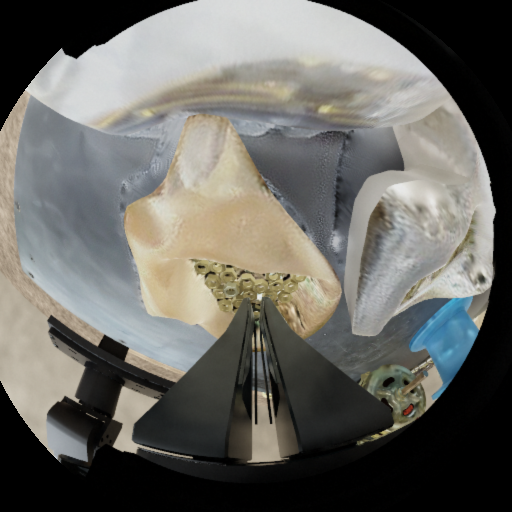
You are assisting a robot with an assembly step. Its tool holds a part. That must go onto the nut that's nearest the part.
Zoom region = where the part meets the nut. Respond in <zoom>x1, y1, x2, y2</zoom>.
<zoom>210, 260, 310, 360</zoom>
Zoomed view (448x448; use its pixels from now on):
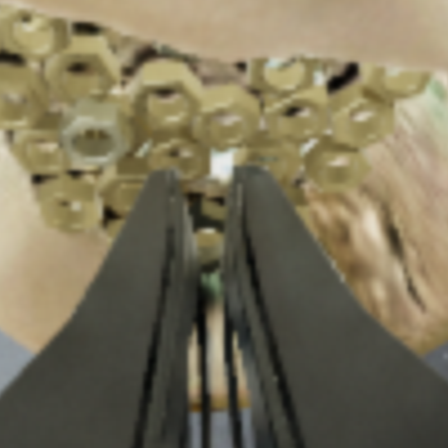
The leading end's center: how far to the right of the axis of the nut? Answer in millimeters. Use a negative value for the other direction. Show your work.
Leading end at (204, 229), nut at (181, 164)
Gap along the axis ≈ 10.9 mm
Pushed straight on, it lands at (201, 164)
Its miss has a component of 20.9 px right
Scale that way ≈ 7.78 px/mm
Offset = 20.9 / 7.78 = 2.7 mm
So: 2.7
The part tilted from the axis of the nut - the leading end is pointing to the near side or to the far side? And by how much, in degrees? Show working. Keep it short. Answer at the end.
Leading end at (204, 229)
10 mm back along its center line: (207, 276)
If it were straight, that would be at (207, 296)
The difference has a component of 16.0 px to the near side
At about 5.21 px/mm, that's 16.0 / 5.21 = 3.1 mm
Its rear end leans asin(3.1 / 10) = 18° that way, so its leading end points to the far side
So: 18° to the far side
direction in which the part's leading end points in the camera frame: [-0.03, -0.28, 0.96]
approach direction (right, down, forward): [-0.03, -0.56, 0.83]
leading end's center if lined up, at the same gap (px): (182, 228)
